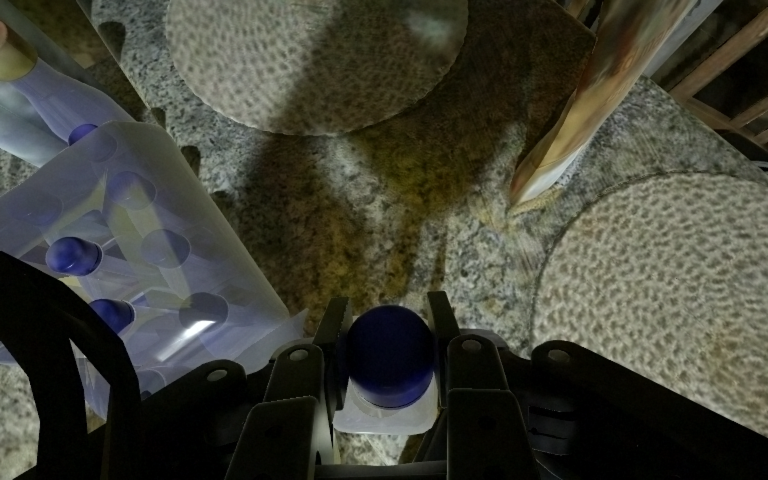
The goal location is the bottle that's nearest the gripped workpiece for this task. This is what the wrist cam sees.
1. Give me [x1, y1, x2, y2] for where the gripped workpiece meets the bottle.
[320, 270, 520, 470]
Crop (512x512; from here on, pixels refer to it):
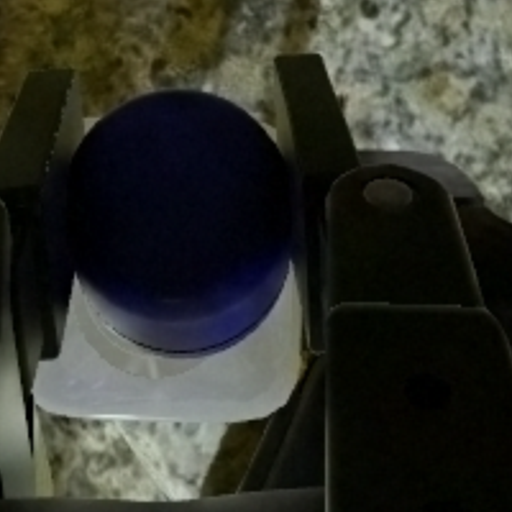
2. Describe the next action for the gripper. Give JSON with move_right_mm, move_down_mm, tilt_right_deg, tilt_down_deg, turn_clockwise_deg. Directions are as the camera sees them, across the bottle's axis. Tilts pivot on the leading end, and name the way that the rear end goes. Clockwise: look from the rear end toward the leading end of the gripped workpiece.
{"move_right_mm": -4.3, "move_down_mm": 7.3, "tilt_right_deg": 4, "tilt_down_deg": 23, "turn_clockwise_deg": 0}
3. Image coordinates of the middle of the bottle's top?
[154, 285]
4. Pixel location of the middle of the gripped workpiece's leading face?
[183, 241]
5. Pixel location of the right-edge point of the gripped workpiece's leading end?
[291, 238]
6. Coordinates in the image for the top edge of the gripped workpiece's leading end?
[185, 140]
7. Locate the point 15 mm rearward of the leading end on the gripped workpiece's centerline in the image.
[175, 201]
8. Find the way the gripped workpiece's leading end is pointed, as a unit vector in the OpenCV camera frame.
[0.08, 0.64, 0.77]
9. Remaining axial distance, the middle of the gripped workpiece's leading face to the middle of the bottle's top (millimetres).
Unclear when looking along the axis: roughly 6 to 21 mm. A look from the side would settle it.
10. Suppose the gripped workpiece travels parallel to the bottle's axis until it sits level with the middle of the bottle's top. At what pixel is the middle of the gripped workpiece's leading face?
[181, 235]
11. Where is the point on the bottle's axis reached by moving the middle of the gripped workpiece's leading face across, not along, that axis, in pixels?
[153, 296]
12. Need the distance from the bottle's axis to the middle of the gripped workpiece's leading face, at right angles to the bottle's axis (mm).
8
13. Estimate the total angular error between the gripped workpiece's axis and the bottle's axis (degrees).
23
